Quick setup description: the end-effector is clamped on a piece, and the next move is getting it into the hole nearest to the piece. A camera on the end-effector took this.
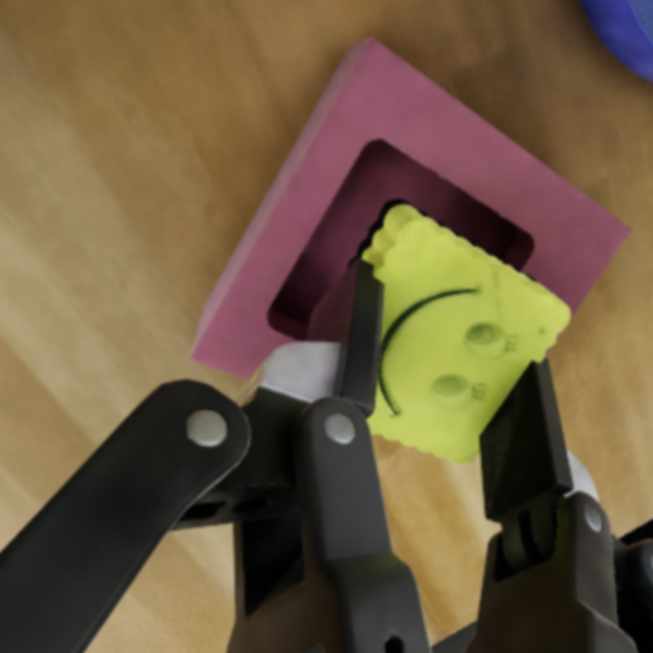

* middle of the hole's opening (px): (408, 280)
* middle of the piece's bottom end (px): (420, 319)
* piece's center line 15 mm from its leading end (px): (436, 344)
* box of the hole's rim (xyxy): [259, 131, 540, 398]
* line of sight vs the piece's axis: 29 degrees
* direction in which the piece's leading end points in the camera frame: [-0.32, -0.36, 0.88]
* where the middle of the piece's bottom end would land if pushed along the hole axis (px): (416, 312)
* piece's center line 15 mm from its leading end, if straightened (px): (435, 343)
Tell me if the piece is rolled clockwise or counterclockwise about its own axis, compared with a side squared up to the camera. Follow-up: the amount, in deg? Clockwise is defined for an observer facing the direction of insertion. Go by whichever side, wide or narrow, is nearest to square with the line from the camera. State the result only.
29 degrees counterclockwise
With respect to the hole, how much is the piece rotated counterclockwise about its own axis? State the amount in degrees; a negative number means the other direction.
0
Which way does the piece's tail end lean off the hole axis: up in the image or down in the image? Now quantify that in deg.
0 degrees
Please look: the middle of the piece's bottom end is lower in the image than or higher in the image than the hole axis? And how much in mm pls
9.9 mm lower
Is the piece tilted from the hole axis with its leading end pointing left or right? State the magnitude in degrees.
0 degrees
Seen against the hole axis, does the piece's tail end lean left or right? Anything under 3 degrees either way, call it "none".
none
